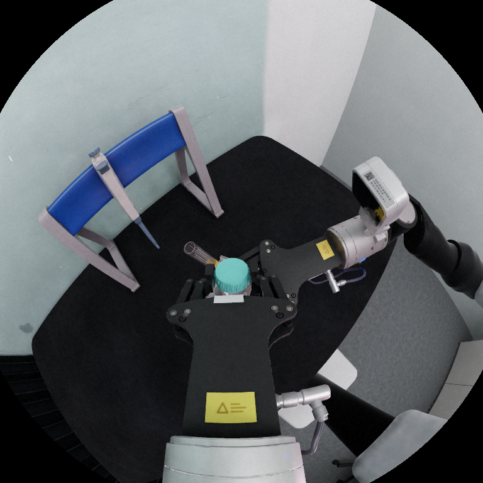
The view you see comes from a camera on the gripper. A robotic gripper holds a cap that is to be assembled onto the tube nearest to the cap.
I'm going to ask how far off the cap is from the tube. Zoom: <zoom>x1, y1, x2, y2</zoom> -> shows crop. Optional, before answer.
<zoom>200, 230, 300, 330</zoom>
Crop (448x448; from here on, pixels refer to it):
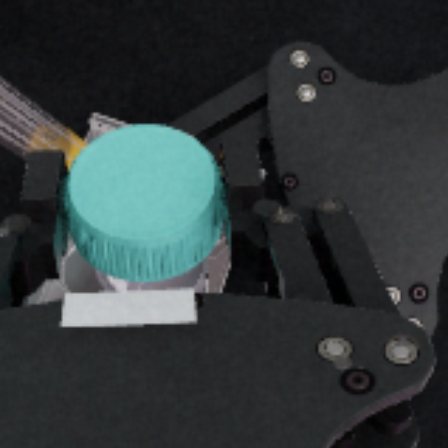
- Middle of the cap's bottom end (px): x=146, y=217
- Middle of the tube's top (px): x=151, y=255
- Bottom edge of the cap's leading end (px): x=142, y=283
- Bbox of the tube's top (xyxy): [93, 200, 208, 312]
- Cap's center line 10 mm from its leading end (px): x=142, y=190
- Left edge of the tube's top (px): x=92, y=255
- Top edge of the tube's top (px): x=151, y=199
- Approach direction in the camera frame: [0.00, 0.39, 0.92]
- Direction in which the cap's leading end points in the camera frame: [0.03, 0.73, 0.68]
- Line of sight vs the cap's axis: 36 degrees
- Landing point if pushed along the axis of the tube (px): x=150, y=234
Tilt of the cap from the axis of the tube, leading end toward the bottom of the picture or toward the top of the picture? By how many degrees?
24 degrees down
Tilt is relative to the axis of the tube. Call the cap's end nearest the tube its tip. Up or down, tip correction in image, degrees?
Up 24°
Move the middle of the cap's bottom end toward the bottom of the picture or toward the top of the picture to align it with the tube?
Down
